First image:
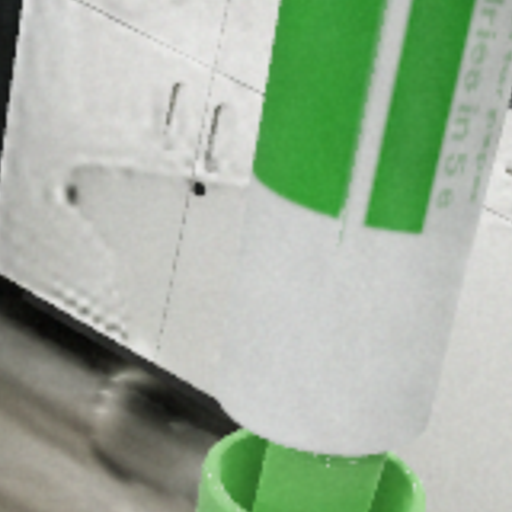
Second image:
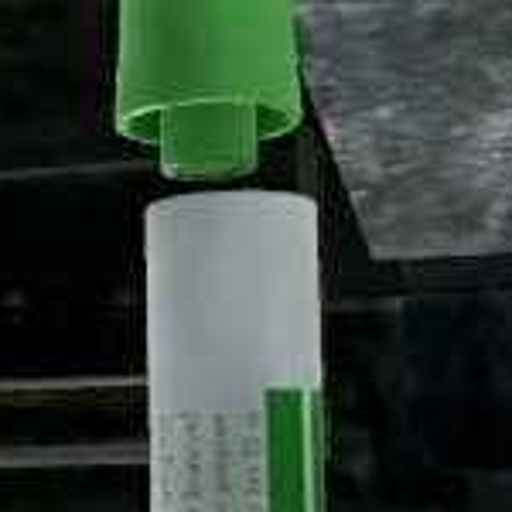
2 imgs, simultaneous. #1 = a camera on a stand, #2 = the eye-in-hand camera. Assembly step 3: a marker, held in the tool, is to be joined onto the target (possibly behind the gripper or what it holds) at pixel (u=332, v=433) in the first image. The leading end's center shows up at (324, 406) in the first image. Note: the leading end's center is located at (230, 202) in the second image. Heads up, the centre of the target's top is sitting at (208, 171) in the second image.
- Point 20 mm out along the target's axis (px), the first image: (391, 221)
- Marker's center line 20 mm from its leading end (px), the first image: (372, 179)
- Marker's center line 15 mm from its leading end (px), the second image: (233, 352)
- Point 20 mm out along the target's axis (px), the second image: (213, 369)
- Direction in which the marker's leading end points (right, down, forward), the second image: [-0.02, -1.00, 0.03]
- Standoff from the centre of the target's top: 3.3 mm
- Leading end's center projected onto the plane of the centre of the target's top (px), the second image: (229, 170)
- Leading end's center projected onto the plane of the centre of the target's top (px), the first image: (315, 439)
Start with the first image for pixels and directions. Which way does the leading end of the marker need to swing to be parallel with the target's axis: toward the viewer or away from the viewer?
Away
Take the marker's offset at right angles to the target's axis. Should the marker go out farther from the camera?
Yes
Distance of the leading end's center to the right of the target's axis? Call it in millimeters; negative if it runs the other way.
-1.2
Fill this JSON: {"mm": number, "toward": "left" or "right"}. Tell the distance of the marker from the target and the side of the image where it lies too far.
{"mm": 1.2, "toward": "left"}
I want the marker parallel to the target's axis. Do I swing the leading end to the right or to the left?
Left
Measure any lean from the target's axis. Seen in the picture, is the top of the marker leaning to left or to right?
left
